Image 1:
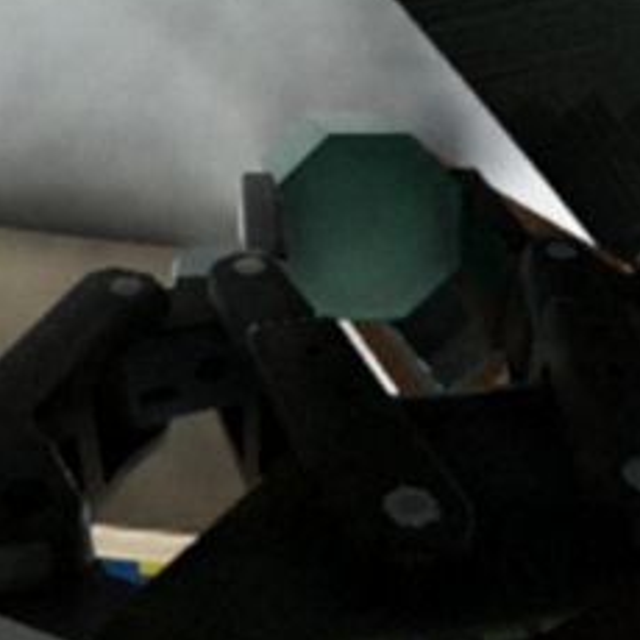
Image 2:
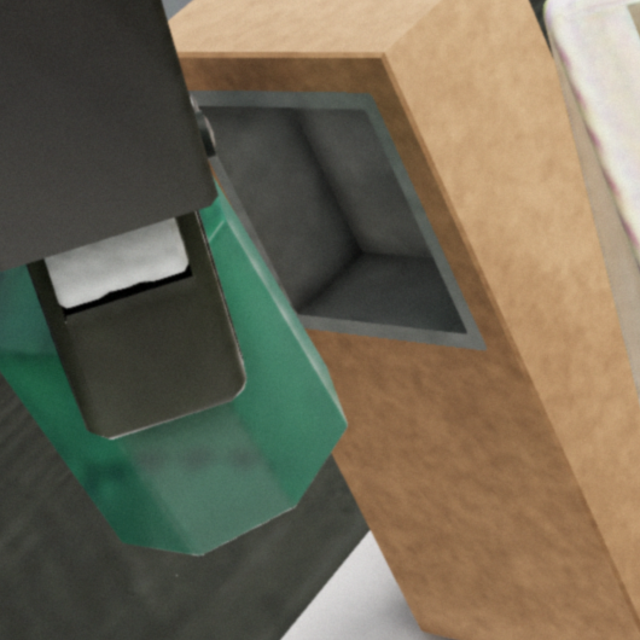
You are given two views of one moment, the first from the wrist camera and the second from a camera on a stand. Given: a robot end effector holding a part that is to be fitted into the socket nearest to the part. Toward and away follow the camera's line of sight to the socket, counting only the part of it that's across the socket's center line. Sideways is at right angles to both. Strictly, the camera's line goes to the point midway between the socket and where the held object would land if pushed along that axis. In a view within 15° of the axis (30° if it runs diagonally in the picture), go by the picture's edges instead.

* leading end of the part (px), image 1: x=410, y=263
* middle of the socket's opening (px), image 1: x=473, y=302
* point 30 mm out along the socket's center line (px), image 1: x=406, y=215
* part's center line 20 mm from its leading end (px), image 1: x=349, y=201
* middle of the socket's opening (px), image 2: x=328, y=218
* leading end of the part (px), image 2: x=229, y=265
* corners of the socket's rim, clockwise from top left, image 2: x=192, y=105, x=365, y=109, x=468, y=334, x=296, y=314
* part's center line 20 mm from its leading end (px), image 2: x=156, y=363
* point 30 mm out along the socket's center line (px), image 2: x=204, y=335
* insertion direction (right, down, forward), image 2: [0.62, -0.59, 0.51]
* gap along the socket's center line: 25.0 mm
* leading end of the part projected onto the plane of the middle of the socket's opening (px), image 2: x=334, y=168
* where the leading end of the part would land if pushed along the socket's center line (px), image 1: x=468, y=336
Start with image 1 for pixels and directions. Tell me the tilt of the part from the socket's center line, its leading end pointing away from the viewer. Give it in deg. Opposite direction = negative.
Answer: -7
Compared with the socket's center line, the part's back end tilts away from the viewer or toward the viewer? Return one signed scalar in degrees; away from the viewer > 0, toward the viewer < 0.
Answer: 7
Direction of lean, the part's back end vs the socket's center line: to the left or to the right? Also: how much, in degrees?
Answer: 6 degrees left
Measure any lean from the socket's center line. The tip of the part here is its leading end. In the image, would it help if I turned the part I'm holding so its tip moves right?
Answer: No
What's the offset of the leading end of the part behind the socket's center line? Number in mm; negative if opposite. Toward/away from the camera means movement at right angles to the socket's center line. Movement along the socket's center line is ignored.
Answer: -10.2
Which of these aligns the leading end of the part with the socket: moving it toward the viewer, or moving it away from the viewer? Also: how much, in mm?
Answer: 10.2 mm away
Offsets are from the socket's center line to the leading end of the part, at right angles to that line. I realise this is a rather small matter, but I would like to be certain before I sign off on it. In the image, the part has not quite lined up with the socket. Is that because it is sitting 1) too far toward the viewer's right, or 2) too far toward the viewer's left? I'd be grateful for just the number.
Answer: 2
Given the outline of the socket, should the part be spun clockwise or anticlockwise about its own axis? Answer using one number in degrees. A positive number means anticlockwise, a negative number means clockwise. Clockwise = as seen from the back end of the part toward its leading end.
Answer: 3
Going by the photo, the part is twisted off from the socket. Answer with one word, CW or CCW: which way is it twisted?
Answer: CW
